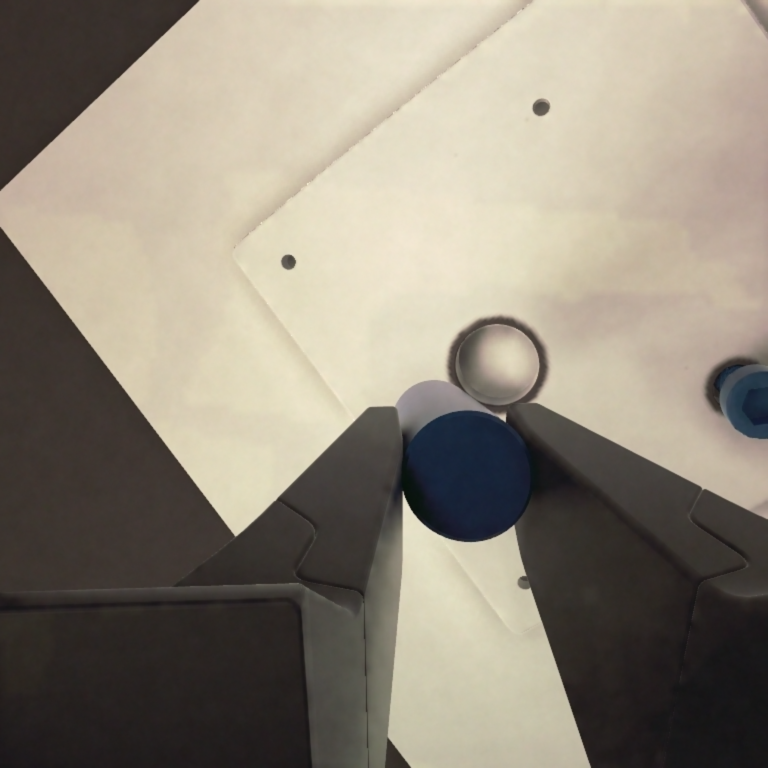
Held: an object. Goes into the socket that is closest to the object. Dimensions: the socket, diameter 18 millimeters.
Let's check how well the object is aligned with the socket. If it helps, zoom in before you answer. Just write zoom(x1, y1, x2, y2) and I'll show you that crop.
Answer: zoom(160, 270, 560, 670)
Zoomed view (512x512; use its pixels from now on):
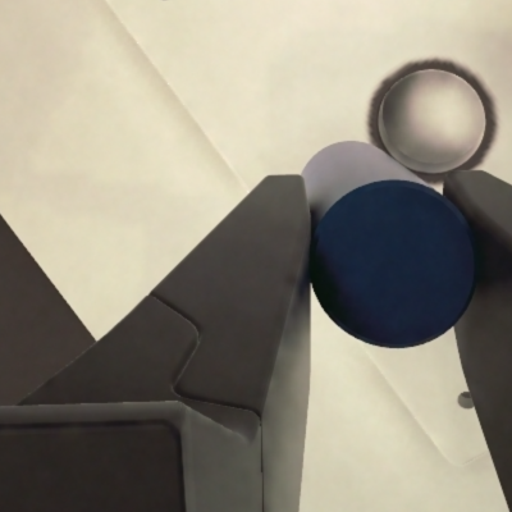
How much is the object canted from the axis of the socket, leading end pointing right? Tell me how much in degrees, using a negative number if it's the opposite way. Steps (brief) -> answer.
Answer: Leading end at (352, 196)
30 mm back along its center line: (374, 231)
If it were straight, that would be at (319, 267)
The difference has a component of 53.8 px right
At about 8.96 px/mm, that's 53.8 / 8.96 = 6.0 mm
Its rear end leans asin(6.0 / 30) = 12° that way, so its leading end points left
Answer: -12
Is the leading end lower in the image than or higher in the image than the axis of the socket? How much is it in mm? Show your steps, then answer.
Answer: Leading end at (352, 196), socket at (431, 122)
Gap along the axis ≈ 32.1 mm
Pushed straight in, it lands at (374, 147)
Its miss has a component of 27.0 px down in the image
Scale that way ≈ 5.75 px/mm
Offset = 27.0 / 5.75 = 4.7 mm
Answer: 4.7 mm lower
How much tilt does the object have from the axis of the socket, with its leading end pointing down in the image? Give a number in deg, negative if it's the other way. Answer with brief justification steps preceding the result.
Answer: Leading end at (352, 196)
30 mm back along its center line: (374, 231)
If it were straight, that would be at (319, 267)
The difference has a component of 36.7 px up in the image
At about 8.59 px/mm, that's 36.7 / 8.59 = 4.3 mm
Its rear end leans asin(4.3 / 30) = 8° that way, so its leading end points down in the image
Answer: +8
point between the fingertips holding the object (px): (358, 219)
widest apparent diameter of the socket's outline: 108 px
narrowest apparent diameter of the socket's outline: 104 px
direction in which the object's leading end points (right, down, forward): [-0.02, -0.08, 1.00]
